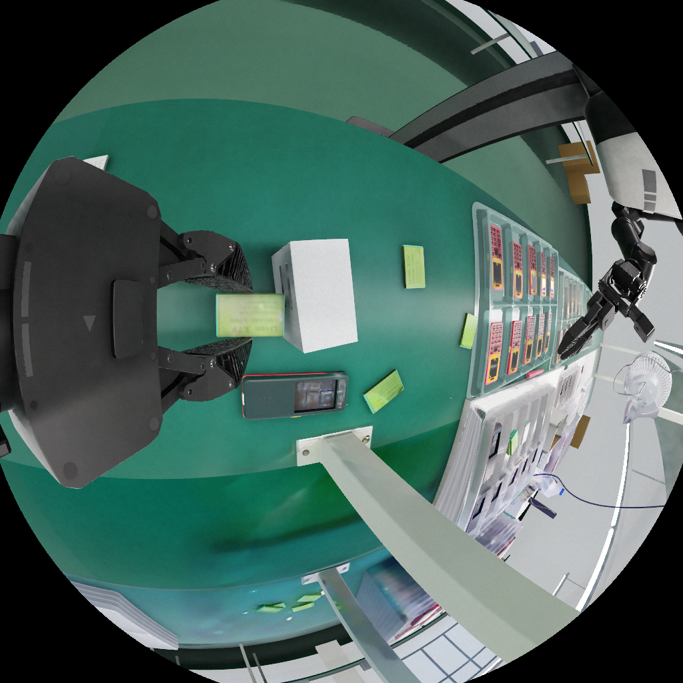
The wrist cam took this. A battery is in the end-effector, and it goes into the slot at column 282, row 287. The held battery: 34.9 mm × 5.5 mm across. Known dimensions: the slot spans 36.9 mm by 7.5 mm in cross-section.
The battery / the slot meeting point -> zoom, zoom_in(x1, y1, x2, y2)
zoom_in(170, 240, 340, 410)
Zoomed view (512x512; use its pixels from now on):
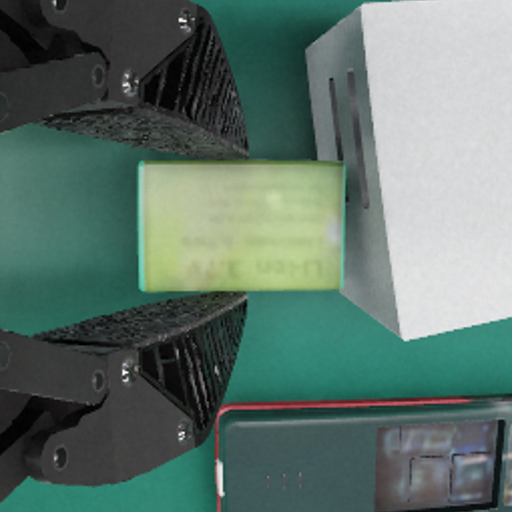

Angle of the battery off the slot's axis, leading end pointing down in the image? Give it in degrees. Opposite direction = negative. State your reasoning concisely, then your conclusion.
Leading end at [344, 225]
50 mm back along its center line: [160, 226]
If it were straight, that would be at [161, 259]
The difference has a component of 32.4 px up in the image
At about 3.82 px/mm, that's 32.4 / 3.82 = 8.5 mm
Its tail end leans asin(8.5 / 50) = 10° that way, so its leading end points down in the image
So: 10

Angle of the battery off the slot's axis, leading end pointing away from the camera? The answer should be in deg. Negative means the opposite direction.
-7

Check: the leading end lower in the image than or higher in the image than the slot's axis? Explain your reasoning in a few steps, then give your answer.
Leading end at [344, 225], slot at [338, 141]
Gap along the axis ≈ 4.6 mm
Pushed straight in, it lands at [360, 222]
Its miss has a component of 84.0 px down in the image
Scale that way ≈ 3.57 px/mm
Offset = 84.0 / 3.57 = 23.5 mm
So: Lower

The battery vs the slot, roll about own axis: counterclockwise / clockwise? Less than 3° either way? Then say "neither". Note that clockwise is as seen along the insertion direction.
neither
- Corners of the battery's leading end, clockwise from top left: [345, 160], [347, 161], [344, 291], [342, 287]
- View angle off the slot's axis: 77°
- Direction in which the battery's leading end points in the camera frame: [0.95, -0.01, 0.32]
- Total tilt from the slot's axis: 12°
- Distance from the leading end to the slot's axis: 26.7 mm
